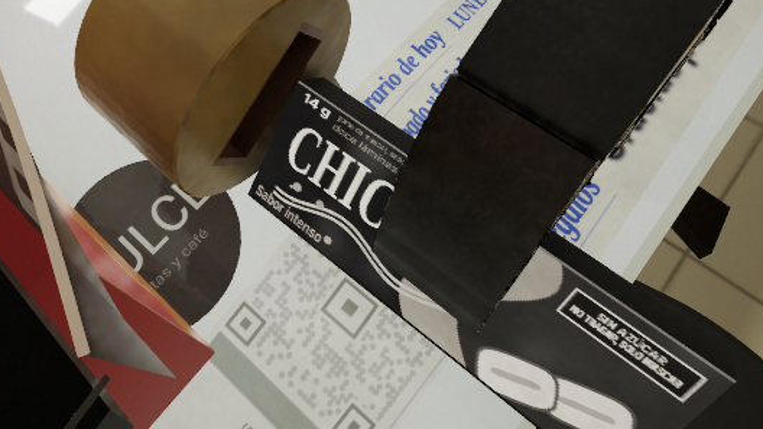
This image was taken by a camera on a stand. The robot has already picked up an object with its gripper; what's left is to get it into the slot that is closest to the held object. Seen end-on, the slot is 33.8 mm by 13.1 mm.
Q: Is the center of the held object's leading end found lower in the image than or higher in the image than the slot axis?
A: lower

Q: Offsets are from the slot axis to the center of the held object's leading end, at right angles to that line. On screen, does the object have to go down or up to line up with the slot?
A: Up

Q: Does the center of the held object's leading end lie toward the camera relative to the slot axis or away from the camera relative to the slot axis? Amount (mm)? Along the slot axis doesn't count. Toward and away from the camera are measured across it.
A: away, 16.1 mm

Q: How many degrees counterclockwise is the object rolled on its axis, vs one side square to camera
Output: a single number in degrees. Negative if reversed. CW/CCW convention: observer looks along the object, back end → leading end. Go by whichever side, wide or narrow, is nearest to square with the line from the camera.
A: 25

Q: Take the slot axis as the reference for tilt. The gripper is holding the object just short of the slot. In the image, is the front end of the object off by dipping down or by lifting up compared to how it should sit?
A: down

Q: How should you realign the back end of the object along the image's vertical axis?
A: Tilt it down

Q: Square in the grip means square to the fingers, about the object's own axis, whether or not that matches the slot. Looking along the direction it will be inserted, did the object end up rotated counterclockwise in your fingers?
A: Yes

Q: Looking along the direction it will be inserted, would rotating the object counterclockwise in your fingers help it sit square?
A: No

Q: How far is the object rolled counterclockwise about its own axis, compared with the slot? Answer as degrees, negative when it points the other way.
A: 11

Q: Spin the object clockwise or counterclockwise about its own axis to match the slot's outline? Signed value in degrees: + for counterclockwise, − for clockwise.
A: -11
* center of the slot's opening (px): [270, 98]
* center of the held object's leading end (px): [283, 134]
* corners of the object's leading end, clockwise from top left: [297, 79], [323, 77], [270, 182], [243, 191]
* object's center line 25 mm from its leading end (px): [361, 192]
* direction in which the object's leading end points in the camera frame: [-0.72, -0.53, 0.44]
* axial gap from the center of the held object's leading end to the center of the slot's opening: 1.7 mm
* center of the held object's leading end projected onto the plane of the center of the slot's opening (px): [278, 130]
